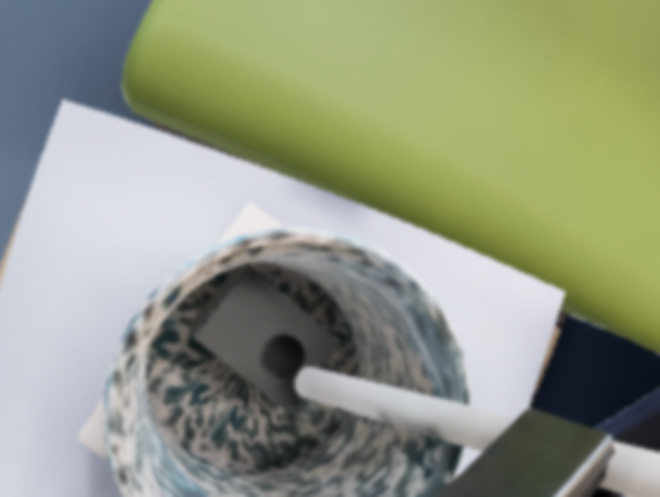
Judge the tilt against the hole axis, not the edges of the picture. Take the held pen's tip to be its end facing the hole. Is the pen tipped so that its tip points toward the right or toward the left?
Its tip points toward the left.

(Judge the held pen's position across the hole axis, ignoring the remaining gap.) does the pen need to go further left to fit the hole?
yes

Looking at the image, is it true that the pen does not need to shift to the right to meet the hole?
Yes

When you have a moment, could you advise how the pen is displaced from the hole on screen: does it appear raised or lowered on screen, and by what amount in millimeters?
Lowered, 7 mm
